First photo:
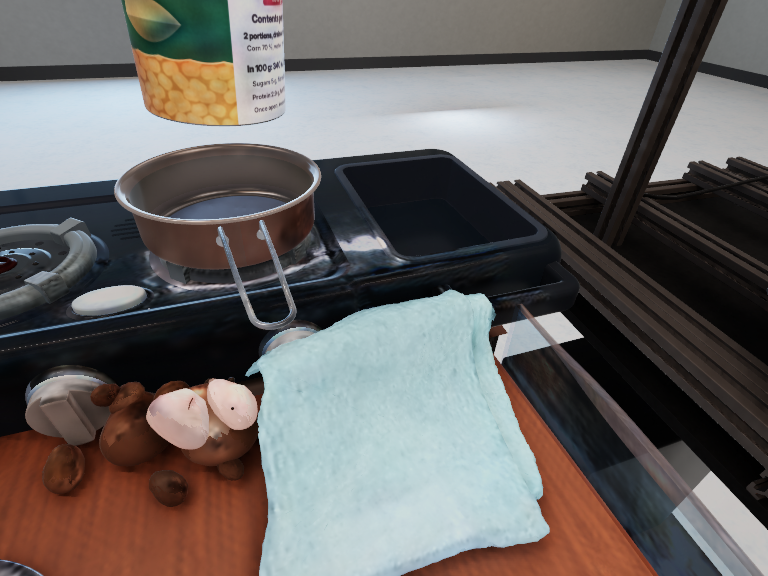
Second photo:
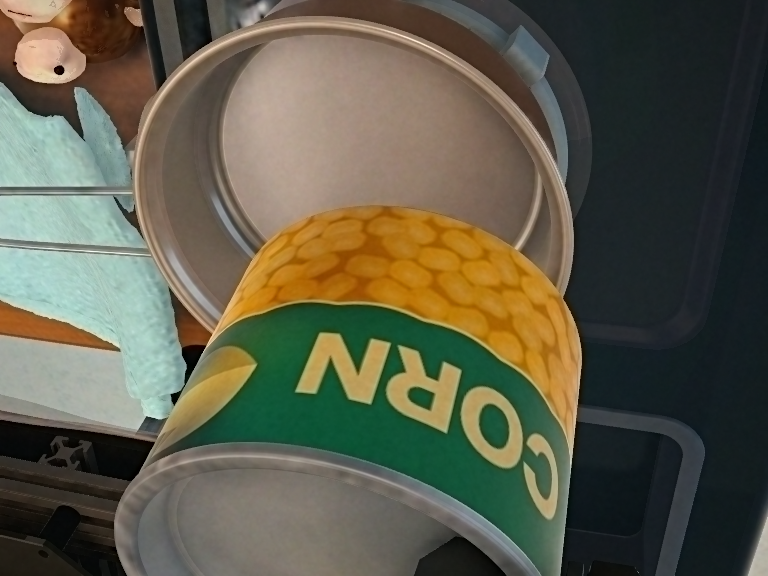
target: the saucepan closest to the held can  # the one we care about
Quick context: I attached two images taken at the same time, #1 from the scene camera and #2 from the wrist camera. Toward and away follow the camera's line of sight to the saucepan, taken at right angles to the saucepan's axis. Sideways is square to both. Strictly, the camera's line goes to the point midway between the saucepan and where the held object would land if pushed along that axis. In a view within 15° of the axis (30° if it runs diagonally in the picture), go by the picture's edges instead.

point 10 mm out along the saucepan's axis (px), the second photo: (332, 264)
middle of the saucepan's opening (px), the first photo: (224, 176)
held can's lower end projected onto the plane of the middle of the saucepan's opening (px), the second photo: (432, 260)
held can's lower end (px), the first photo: (218, 106)
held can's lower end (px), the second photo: (405, 344)
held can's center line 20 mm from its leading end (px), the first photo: (213, 61)
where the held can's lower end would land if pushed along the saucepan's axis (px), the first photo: (229, 161)
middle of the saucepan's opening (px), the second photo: (345, 238)
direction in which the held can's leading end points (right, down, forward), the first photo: [-0.11, 0.80, 0.59]
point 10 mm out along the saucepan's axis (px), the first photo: (220, 156)
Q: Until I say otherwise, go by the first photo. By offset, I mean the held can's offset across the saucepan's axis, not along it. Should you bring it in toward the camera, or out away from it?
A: In toward the camera
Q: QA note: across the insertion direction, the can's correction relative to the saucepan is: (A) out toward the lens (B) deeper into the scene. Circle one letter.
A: A
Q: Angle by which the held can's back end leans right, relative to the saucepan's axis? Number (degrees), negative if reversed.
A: +4
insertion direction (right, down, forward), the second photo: [0.23, -0.59, 0.78]
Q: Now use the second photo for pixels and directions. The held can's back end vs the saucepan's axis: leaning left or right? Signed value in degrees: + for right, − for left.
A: +1
